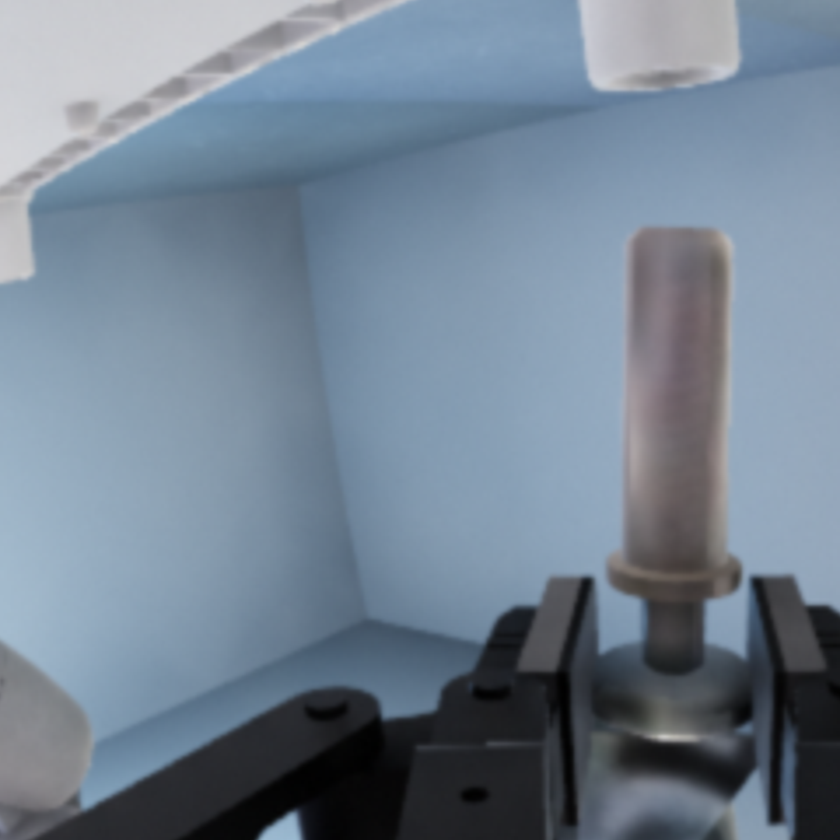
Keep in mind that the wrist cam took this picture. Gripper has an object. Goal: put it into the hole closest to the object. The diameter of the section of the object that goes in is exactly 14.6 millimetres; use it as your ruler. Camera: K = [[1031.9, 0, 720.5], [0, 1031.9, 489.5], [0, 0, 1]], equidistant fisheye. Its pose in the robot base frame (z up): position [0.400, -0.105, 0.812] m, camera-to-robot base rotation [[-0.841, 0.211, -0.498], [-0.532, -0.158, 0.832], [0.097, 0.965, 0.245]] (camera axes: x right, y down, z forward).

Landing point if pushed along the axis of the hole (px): (664, 81)
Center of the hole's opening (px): (665, 78)
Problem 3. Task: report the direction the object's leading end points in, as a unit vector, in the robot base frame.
[-0.13, -0.05, -0.99]
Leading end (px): (679, 228)
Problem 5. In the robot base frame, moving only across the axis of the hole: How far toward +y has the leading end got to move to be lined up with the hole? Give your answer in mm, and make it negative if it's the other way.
-1.9
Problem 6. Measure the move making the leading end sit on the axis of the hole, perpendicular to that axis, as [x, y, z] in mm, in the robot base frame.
[1.0, -1.9, 0.0]
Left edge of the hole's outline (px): (607, 84)
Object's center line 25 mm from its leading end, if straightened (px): (698, 409)
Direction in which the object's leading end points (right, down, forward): [0.04, -0.97, -0.23]
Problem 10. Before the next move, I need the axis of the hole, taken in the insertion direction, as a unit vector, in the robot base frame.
[0.00, 0.00, -1.00]
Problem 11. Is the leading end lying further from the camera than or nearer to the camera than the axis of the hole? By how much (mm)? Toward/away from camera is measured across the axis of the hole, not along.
Hard to tell from this view: probably between 4.0 mm nearer and 10.0 mm further. A closer look or another angle would help.
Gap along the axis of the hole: 20.4 mm
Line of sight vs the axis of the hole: 81°
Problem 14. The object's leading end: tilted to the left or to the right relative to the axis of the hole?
Right
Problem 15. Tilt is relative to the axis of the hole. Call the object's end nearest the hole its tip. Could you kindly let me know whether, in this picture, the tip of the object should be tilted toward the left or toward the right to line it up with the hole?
The tip should be tilted toward the left.
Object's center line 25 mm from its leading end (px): (673, 410)
